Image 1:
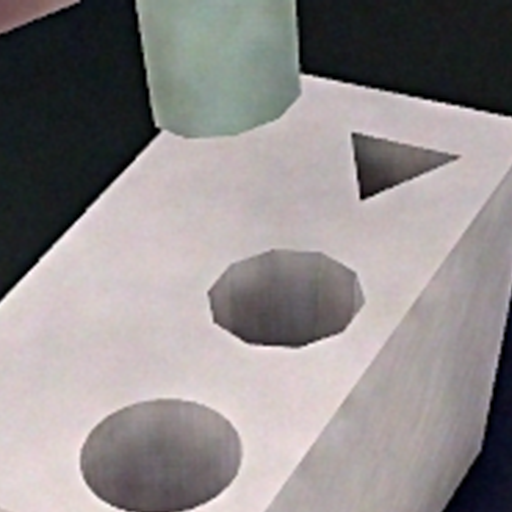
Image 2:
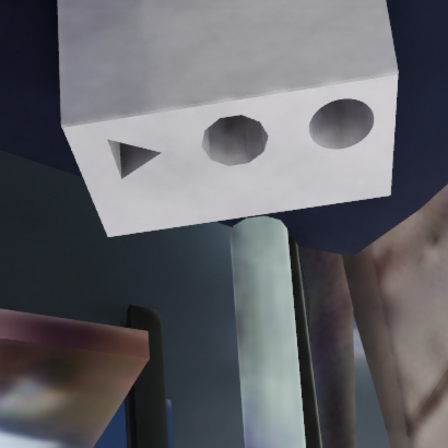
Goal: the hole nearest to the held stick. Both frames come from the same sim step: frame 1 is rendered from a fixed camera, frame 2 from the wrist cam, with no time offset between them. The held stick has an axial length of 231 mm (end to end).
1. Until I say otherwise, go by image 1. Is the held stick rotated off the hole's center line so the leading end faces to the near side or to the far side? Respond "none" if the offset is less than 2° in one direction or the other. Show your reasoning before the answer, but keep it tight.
If it were straight, the held stick would be seen about 59° from end-on
It's seen about 64° from end-on
Its rear end leans 64 - 59 = 5° to the far side, so its leading end points to the near side
Answer: Near side
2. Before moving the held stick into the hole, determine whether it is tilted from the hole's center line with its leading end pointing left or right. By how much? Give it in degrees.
5° right
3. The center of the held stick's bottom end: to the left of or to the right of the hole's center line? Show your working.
Leading end at (224, 100), hole at (285, 297)
Gap along the axis ≈ 21.4 mm
Pushed straight in, it lands at (227, 302)
Its miss has a component of 57.2 px left
Scale that way ≈ 10.31 px/mm
Offset = 57.2 / 10.31 = 5.5 mm
Answer: Left
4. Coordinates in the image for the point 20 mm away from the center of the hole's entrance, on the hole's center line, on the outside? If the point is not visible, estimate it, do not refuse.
(290, 108)
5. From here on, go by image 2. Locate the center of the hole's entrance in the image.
(234, 141)
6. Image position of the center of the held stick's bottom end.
(258, 232)
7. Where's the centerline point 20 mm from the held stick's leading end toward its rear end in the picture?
(264, 315)
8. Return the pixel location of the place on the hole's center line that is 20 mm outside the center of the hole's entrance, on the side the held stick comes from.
(242, 215)
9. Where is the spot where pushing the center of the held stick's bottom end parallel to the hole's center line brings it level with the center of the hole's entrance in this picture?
(250, 154)
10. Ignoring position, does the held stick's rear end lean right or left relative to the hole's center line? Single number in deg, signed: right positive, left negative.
-1
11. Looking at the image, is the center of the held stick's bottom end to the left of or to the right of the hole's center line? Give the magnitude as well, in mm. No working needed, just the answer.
3.1 mm right
